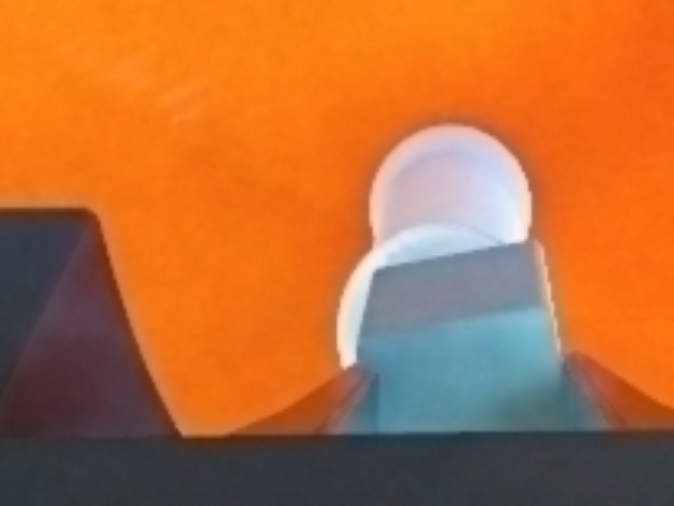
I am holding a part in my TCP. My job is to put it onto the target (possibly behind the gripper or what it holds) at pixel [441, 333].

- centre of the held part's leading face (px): [469, 336]
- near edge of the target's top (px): [445, 224]
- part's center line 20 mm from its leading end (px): [469, 412]
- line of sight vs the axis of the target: 25°
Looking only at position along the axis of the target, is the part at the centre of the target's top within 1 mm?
yes
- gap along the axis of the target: 0.5 mm
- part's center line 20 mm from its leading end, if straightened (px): [469, 416]
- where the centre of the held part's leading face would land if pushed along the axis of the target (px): [469, 334]
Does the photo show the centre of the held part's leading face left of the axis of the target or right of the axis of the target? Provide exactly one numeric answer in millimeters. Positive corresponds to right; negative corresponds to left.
3.9
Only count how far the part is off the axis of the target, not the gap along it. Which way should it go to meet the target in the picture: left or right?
Left
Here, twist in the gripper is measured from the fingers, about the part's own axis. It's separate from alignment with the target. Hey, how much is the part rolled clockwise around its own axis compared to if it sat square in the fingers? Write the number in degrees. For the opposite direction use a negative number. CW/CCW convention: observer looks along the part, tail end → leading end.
-9
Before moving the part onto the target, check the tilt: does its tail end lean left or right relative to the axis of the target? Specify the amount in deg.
0°
